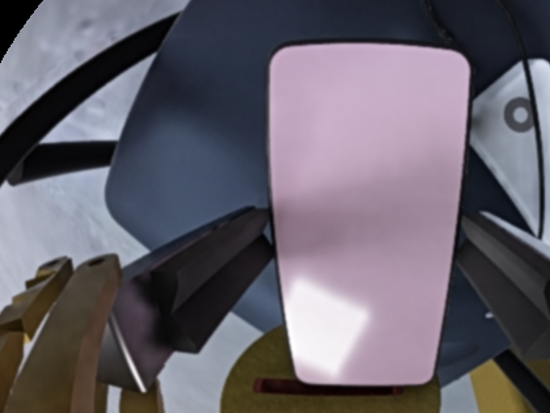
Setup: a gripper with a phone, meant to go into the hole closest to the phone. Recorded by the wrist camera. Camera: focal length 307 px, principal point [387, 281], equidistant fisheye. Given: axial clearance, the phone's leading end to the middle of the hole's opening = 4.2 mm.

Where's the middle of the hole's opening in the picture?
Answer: [325, 387]
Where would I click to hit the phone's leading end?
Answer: [364, 382]
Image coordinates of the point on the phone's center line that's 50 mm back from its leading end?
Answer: [364, 302]
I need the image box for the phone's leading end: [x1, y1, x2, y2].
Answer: [301, 375, 427, 387]
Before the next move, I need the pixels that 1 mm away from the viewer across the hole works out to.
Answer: 1.5
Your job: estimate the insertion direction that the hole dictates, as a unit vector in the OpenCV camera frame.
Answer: [0.01, 0.80, 0.59]
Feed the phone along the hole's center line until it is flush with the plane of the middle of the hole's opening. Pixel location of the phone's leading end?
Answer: [364, 387]
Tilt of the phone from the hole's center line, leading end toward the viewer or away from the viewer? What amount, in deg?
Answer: toward, 8°
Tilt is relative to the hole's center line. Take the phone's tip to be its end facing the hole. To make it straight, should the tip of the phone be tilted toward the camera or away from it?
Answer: The tip should be tilted 8° away from the camera.
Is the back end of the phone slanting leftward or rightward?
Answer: It slants rightward.
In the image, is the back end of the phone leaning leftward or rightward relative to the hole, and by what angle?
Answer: Rightward, 5°
